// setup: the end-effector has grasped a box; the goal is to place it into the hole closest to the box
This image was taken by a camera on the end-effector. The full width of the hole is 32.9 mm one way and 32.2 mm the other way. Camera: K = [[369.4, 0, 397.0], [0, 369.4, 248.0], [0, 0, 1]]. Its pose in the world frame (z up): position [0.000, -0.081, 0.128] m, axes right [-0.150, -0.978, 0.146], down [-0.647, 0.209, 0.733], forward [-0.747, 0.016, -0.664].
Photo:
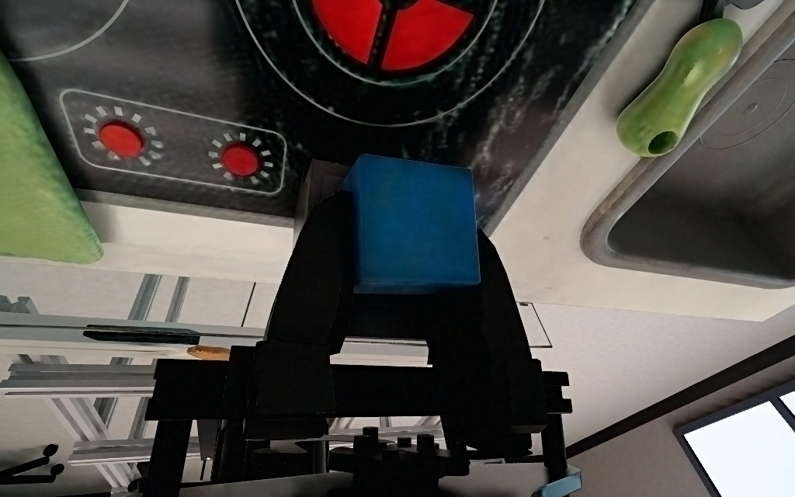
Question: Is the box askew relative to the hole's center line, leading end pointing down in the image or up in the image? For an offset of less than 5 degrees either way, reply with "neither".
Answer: neither
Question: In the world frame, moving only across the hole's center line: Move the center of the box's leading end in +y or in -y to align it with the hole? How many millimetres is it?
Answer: -y, 1.2 mm
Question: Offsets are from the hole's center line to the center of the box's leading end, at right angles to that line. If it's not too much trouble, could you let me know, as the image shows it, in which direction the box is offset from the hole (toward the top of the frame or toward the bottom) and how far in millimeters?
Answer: Toward the bottom of the frame, 1.3 mm
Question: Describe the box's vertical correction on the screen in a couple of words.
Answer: Move it up
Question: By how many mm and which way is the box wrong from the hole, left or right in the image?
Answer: 1.1 mm left
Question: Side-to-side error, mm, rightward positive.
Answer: -1.1 mm
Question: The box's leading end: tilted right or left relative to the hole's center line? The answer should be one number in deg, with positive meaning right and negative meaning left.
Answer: 0.1
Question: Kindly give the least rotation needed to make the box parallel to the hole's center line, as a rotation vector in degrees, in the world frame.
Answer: [0, 0, 0]
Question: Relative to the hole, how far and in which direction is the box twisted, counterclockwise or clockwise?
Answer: It's twisted 4.2° counterclockwise.
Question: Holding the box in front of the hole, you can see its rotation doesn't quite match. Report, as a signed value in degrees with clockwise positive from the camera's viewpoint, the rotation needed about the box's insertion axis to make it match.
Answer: +4.2 degrees
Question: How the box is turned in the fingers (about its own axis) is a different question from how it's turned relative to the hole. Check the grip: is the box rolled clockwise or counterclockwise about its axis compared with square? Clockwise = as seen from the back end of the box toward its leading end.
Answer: Counterclockwise
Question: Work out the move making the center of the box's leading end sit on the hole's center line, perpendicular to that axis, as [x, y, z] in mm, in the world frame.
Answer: [0.1, -1.2, -1.2]
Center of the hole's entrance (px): (382, 243)
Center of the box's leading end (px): (381, 246)
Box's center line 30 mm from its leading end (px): (422, 219)
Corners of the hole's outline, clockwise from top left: (334, 186), (430, 204), (428, 299), (325, 290)
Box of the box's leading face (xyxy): [331, 195, 427, 294]
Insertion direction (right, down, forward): [-0.36, 0.21, 0.91]
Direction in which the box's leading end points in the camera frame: [-0.36, 0.20, 0.91]
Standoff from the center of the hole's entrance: 2.2 mm
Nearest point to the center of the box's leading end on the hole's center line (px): (384, 242)
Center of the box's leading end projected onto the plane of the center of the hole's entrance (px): (379, 247)
